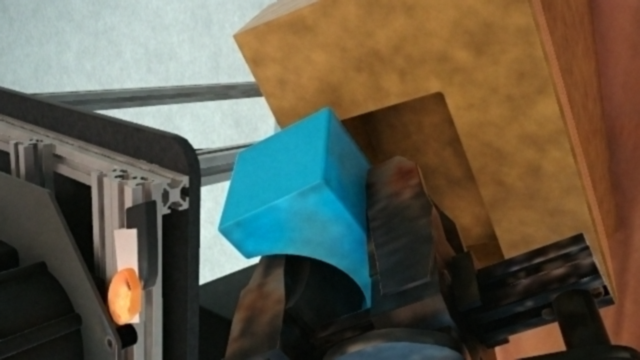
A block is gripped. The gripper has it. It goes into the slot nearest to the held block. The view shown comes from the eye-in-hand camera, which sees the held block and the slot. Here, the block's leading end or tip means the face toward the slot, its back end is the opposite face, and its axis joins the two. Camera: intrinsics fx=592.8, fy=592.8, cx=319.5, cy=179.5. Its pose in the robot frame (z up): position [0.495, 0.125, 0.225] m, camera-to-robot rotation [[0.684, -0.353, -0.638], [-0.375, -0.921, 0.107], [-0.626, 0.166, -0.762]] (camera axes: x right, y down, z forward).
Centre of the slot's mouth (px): (426, 199)
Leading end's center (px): (343, 207)
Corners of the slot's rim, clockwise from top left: (337, 121), (441, 90), (510, 272), (414, 286)
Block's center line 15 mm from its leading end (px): (341, 245)
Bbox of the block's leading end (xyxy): [235, 104, 437, 287]
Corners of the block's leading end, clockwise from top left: (235, 152), (329, 104), (437, 255), (353, 287)
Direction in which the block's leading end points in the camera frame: [0.05, -0.63, 0.77]
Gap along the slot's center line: 14.4 mm
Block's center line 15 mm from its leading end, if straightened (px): (328, 240)
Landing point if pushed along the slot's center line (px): (354, 180)

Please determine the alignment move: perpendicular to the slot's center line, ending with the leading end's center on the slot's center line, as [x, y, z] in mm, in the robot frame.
[14.6, -13.5, -9.5]

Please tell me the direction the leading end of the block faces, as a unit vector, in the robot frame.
[-0.23, 0.65, -0.73]

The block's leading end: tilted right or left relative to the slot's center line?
Left

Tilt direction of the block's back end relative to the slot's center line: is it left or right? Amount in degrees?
Right, 14 degrees

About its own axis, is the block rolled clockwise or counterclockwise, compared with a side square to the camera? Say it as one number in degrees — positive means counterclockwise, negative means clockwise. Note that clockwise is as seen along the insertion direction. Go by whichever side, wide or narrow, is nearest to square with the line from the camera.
32

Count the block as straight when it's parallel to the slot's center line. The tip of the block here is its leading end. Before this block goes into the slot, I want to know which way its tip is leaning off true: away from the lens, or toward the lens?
Toward the lens

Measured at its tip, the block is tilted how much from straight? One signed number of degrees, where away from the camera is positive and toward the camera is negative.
-3°

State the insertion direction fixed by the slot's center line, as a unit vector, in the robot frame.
[-0.13, 0.47, -0.87]

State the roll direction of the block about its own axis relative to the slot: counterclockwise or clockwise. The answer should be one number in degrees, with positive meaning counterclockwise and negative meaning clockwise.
6

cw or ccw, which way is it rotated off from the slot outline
ccw

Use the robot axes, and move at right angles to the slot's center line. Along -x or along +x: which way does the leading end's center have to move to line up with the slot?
+x
